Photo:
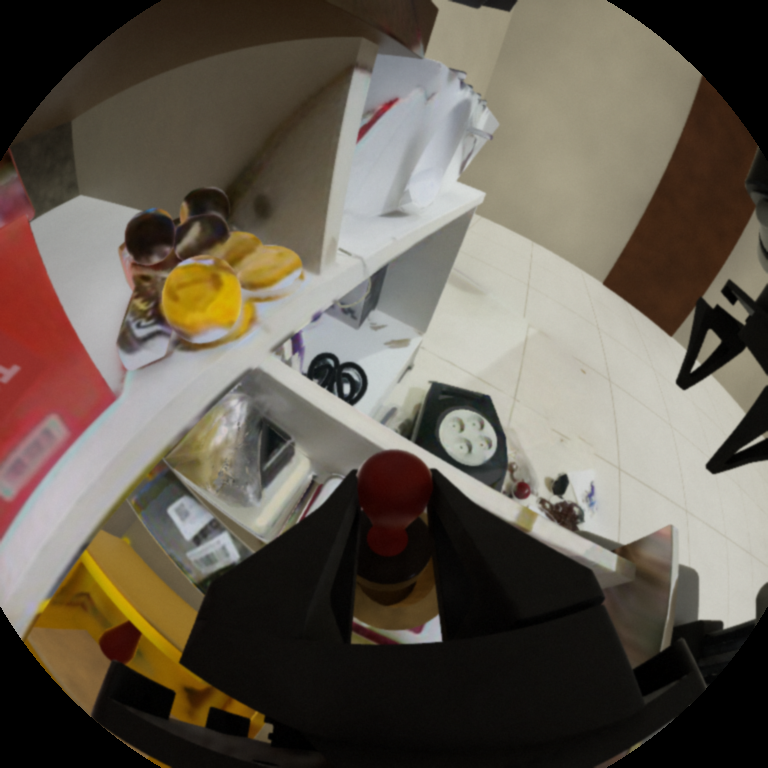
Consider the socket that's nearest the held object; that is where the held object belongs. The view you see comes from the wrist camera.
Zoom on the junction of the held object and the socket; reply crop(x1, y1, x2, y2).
crop(270, 410, 520, 660)
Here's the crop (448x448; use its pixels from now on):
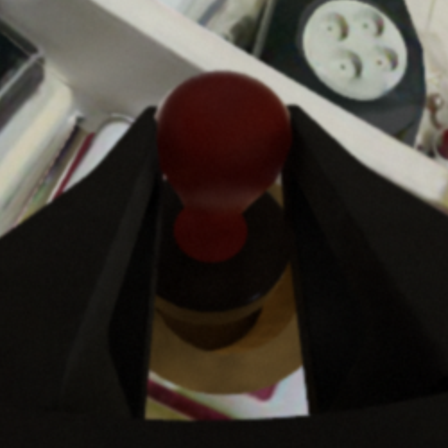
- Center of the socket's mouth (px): (228, 279)
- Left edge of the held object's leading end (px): (129, 255)
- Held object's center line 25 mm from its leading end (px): (212, 216)
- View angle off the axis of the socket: 16°
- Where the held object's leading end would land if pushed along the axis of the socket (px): (200, 259)
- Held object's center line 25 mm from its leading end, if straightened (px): (229, 239)
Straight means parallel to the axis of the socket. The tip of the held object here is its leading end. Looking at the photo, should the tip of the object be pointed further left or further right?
It should be pointed further left.
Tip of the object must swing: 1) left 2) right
1
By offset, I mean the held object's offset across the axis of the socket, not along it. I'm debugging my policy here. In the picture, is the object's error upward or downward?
Upward
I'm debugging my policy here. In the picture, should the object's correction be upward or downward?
Downward
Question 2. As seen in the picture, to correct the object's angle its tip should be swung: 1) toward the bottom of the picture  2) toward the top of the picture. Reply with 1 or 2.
2
